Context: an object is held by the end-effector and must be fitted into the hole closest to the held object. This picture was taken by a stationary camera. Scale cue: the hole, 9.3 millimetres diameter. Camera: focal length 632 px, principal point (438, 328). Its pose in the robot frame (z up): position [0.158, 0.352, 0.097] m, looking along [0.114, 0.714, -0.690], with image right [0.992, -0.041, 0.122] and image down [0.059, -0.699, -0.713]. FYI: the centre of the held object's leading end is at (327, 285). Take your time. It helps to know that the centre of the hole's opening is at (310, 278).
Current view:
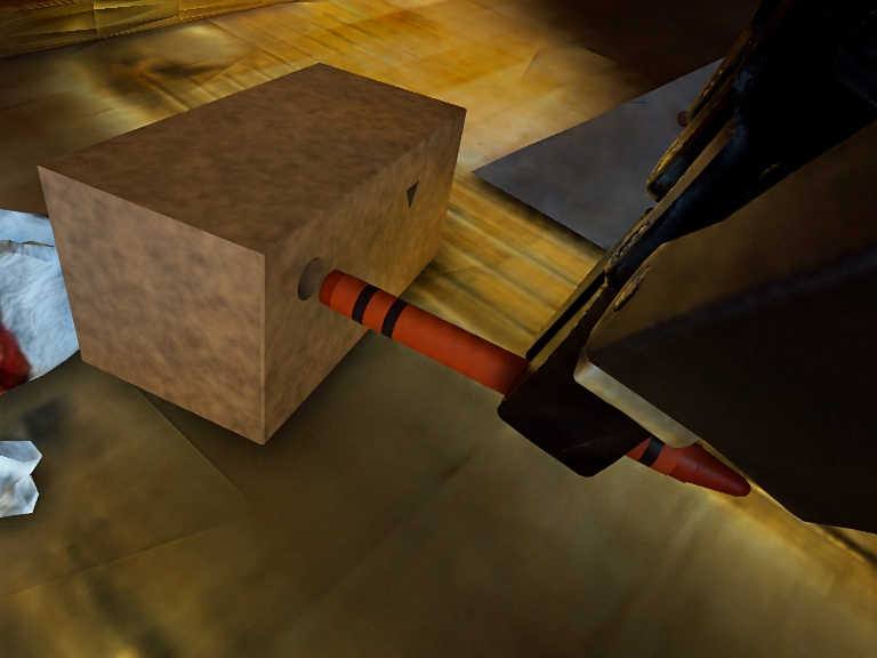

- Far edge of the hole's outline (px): (319, 282)
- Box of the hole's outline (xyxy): [297, 256, 322, 300]
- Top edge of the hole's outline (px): (319, 257)
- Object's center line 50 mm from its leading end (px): (559, 398)
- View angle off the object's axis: 69°
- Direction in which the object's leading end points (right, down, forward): [-0.89, -0.43, 0.18]
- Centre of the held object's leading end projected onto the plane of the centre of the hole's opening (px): (310, 278)
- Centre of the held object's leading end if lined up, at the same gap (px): (328, 286)
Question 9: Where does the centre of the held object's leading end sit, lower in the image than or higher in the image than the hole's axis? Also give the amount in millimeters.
0.0 mm
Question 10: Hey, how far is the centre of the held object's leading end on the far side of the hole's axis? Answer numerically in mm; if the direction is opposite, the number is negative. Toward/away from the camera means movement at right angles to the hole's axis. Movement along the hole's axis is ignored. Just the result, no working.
-0.3
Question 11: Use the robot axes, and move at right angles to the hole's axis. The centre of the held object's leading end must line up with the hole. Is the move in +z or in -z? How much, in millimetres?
-z, 0.3 mm
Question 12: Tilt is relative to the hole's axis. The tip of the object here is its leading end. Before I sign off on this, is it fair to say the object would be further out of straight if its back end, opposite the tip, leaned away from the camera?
Yes
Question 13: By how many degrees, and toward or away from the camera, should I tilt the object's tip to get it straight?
2 degrees, away from the camera.
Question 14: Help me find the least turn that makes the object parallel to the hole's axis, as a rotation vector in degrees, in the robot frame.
[-2, -4, 1]
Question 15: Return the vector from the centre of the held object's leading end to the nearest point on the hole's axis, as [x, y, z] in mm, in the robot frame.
[0.1, 0.2, -0.3]
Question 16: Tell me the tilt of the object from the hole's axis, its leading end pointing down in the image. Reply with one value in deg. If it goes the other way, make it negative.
-4
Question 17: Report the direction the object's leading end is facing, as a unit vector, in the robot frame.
[-0.88, 0.46, 0.08]
